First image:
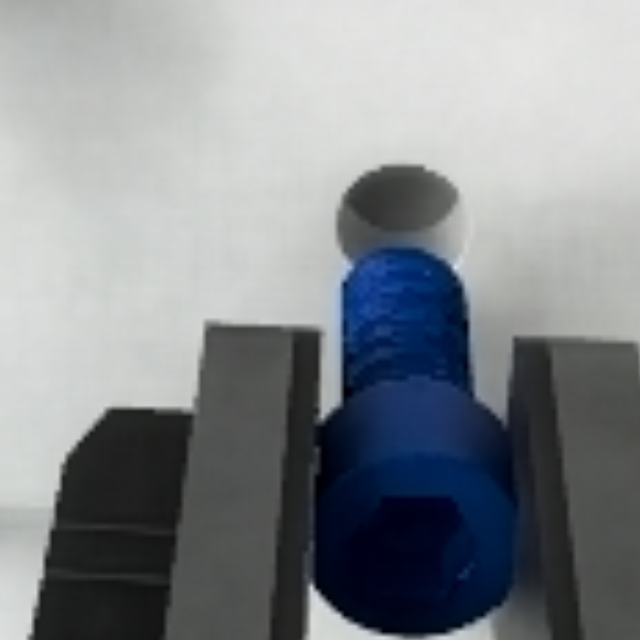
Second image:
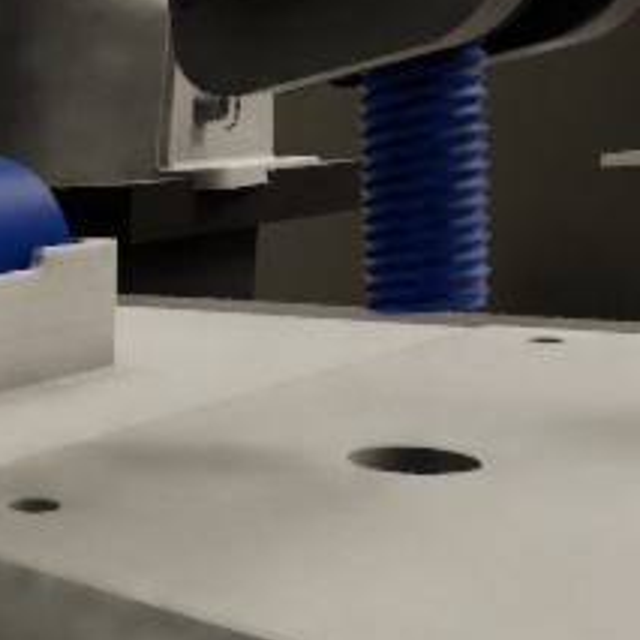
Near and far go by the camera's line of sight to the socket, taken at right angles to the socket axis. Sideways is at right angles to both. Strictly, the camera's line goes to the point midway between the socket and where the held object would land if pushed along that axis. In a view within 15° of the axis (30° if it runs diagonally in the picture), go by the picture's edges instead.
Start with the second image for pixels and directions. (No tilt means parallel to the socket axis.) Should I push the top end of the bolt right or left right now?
Right

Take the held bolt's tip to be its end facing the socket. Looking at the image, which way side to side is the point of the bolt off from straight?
Right
